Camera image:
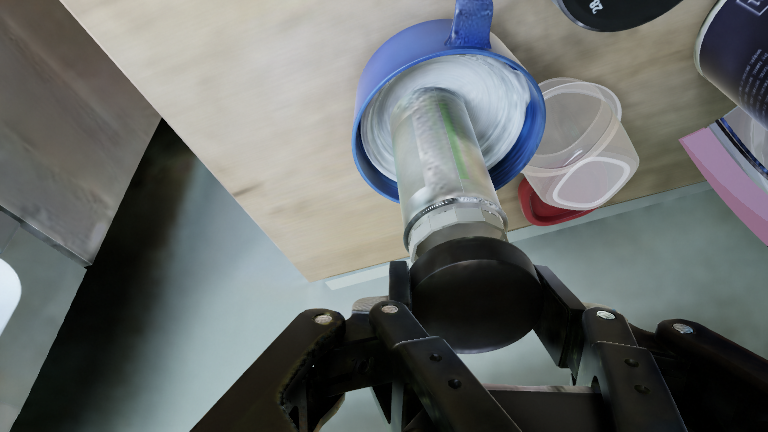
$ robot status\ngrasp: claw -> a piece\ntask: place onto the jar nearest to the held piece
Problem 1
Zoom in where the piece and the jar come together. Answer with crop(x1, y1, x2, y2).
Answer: crop(290, 162, 560, 432)
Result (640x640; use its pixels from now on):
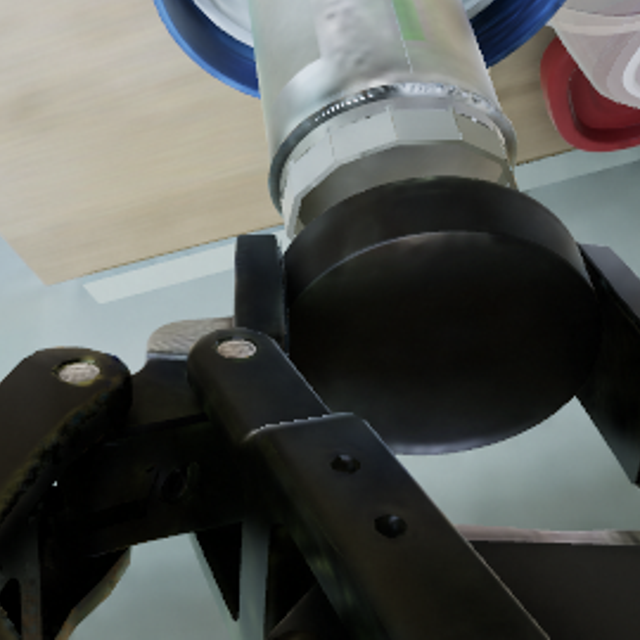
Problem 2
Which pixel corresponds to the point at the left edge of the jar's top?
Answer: (288, 241)
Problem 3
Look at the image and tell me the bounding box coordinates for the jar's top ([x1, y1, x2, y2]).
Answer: [286, 139, 517, 279]
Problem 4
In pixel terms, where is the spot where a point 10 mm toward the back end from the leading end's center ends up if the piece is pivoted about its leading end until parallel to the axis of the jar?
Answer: (438, 353)
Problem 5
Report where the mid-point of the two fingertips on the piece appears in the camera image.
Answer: (412, 283)
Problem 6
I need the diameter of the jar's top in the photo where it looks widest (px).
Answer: 236
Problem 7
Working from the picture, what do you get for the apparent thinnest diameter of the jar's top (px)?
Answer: 135
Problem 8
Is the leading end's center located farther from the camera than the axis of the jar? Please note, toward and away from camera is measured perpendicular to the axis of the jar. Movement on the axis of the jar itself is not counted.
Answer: no
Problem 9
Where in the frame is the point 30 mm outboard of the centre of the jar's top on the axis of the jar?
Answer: (437, 358)
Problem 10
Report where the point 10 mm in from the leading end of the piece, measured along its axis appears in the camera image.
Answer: (435, 344)
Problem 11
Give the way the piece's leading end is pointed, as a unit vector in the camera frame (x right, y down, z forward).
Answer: [0.01, -0.58, 0.82]
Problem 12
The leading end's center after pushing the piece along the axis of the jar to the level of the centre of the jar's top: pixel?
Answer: (393, 175)
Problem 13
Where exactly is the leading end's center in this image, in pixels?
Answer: (424, 297)
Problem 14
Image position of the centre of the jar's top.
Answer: (401, 215)
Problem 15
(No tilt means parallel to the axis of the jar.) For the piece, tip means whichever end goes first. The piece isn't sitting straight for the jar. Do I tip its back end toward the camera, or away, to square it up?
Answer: Away
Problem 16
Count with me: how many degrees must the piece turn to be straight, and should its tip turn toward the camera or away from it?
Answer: 14 degrees, toward the camera.
